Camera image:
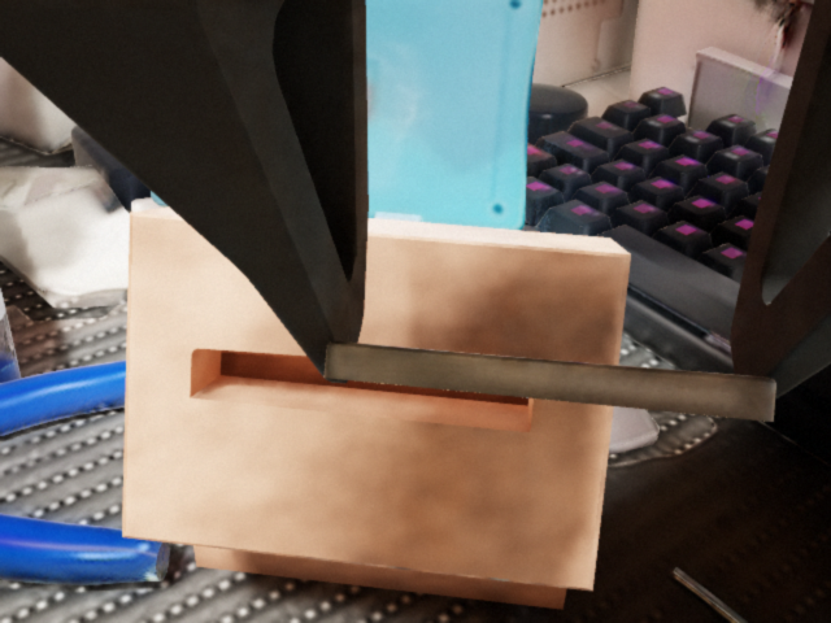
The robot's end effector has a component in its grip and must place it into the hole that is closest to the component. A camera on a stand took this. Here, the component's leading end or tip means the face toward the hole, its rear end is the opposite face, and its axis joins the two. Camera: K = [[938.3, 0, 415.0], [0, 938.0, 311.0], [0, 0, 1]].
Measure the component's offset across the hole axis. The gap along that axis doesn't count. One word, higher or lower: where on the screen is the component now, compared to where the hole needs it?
higher

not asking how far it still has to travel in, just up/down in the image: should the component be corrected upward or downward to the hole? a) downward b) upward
a

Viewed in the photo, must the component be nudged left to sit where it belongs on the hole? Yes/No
Yes

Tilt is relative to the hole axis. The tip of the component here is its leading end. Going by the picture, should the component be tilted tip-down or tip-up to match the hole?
tip-up

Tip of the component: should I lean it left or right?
Right.
